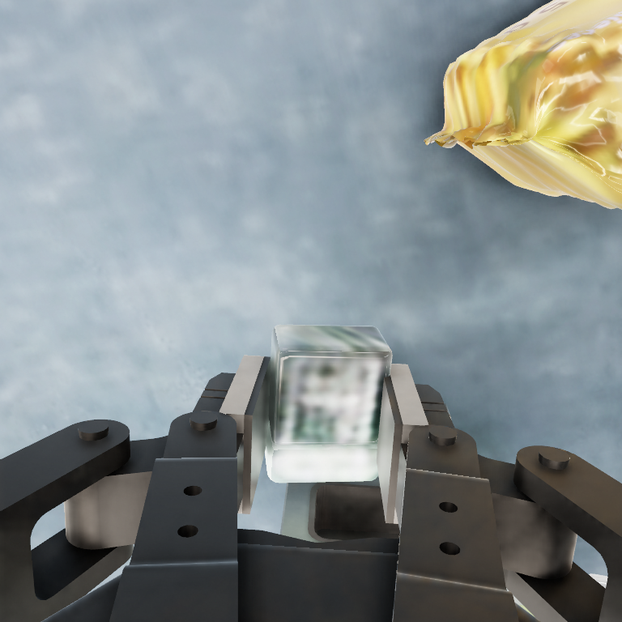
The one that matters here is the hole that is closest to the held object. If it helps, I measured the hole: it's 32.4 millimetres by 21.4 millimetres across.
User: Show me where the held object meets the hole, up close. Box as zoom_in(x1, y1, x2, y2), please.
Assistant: zoom_in(240, 230, 610, 600)
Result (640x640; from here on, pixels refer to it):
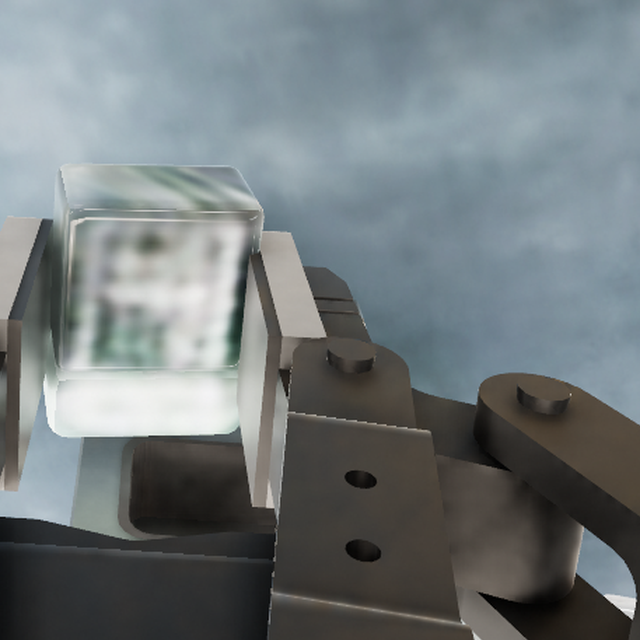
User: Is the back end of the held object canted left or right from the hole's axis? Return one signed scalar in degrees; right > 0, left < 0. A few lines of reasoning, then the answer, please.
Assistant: Leading end at [138, 409]
30 mm back along its center line: [155, 223]
If it were straight, that would be at [150, 223]
The difference has a component of 4.4 px right
At about 7.27 px/mm, that's 4.4 / 7.27 = 0.6 mm
Its back end leans asin(0.6 / 30) = 1° that way, so its leading end points left
Answer: 1
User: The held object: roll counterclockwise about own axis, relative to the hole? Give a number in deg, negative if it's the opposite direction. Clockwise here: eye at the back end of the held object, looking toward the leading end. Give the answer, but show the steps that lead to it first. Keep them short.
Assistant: Across its leading end, its midline runs from [46, 411] to [228, 408]
Matched to the hole, that would run from [47, 401] to [230, 417]
So it's rolled about 10° counterclockwise
Answer: 10
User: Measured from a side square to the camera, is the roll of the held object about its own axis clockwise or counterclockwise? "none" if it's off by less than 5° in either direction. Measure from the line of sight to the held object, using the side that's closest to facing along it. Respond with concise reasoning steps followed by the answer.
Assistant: Across its leading end, its midline runs from [46, 411] to [228, 408]
Square to the camera, that would run from [47, 400] to [230, 418]
So it's rolled about 11° counterclockwise
Answer: counterclockwise
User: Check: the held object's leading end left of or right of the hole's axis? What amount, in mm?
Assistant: 15.7 mm left
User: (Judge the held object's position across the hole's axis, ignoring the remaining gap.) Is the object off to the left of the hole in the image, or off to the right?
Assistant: It's off to the left.
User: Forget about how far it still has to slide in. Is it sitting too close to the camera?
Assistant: No
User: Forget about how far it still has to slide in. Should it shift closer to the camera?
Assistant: Yes
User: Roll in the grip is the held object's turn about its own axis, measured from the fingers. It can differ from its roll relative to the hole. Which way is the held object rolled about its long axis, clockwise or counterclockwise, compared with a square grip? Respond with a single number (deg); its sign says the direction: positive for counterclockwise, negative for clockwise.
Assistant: 10
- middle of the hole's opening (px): [239, 490]
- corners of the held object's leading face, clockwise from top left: [43, 380], [217, 378], [241, 440], [50, 444]
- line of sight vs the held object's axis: 56°
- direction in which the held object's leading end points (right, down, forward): [-0.07, 0.94, 0.34]
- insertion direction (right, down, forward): [-0.05, 0.94, 0.35]
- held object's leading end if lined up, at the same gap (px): [246, 426]
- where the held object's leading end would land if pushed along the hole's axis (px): [134, 473]
